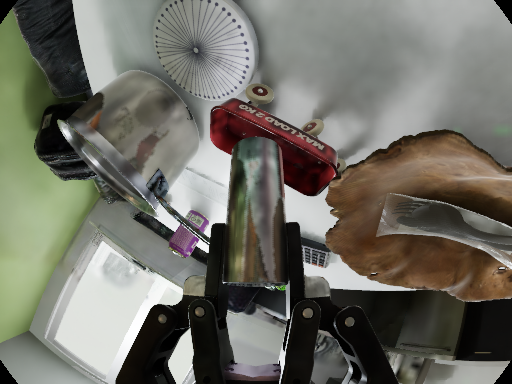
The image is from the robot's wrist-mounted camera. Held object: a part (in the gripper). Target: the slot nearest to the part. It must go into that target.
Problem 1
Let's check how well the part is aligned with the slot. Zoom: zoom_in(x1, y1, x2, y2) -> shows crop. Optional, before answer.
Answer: zoom_in(120, 0, 410, 290)
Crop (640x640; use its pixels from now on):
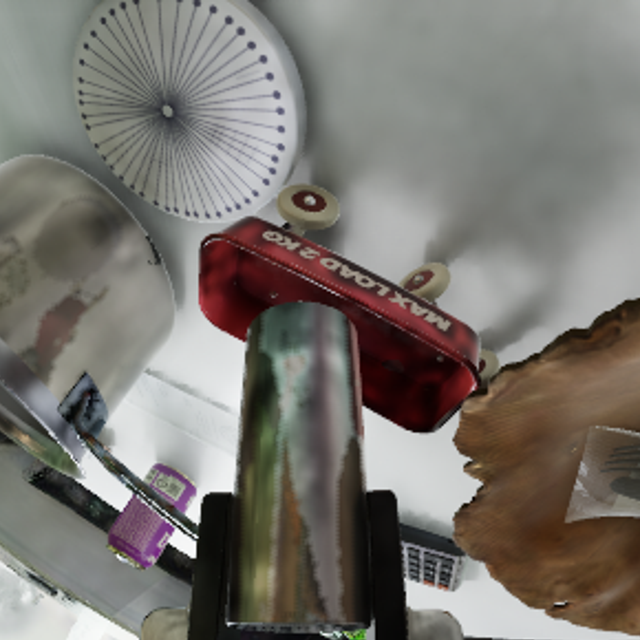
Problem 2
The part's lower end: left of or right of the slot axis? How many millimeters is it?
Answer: 6.6 mm left
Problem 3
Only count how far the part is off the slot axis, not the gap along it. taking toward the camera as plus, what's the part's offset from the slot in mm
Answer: +10.4 mm
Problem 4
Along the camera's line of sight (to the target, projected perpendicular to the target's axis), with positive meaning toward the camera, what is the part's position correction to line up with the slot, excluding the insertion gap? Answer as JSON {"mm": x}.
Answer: {"mm": -10.4}
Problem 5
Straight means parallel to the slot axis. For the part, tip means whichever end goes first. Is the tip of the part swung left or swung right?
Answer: It's swung left.
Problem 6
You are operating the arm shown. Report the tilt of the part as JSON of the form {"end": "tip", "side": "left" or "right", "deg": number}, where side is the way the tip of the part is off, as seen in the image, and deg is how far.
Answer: {"end": "tip", "side": "left", "deg": 25}
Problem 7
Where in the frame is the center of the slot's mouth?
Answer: [324, 341]
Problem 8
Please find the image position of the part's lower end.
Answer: [301, 338]
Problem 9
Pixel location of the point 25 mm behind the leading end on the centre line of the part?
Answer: [301, 411]
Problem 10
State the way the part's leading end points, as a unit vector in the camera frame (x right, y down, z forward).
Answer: [0.01, -0.87, 0.48]
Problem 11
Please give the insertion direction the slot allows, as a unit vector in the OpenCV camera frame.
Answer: [0.44, -0.77, 0.45]
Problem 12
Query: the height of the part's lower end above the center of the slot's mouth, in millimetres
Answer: 11.3
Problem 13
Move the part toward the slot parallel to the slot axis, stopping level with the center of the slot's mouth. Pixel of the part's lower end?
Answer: [318, 313]
